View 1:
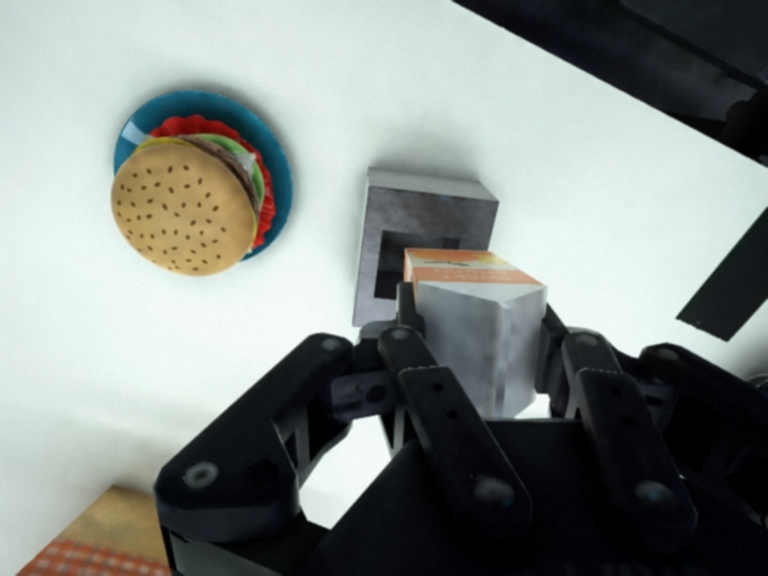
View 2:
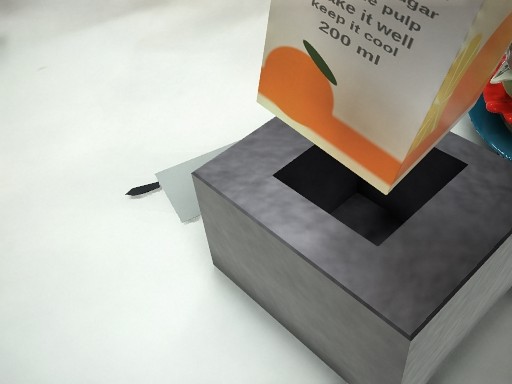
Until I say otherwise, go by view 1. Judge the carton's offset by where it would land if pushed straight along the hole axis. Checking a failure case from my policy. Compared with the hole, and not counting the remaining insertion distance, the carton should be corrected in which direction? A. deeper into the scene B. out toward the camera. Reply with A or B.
A
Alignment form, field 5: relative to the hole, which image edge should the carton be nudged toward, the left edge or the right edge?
Left edge
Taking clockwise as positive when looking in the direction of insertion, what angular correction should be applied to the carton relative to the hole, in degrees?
5°
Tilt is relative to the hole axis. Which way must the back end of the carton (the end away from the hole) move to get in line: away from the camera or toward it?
Away from the camera
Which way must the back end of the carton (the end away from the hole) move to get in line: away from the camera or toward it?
Away from the camera
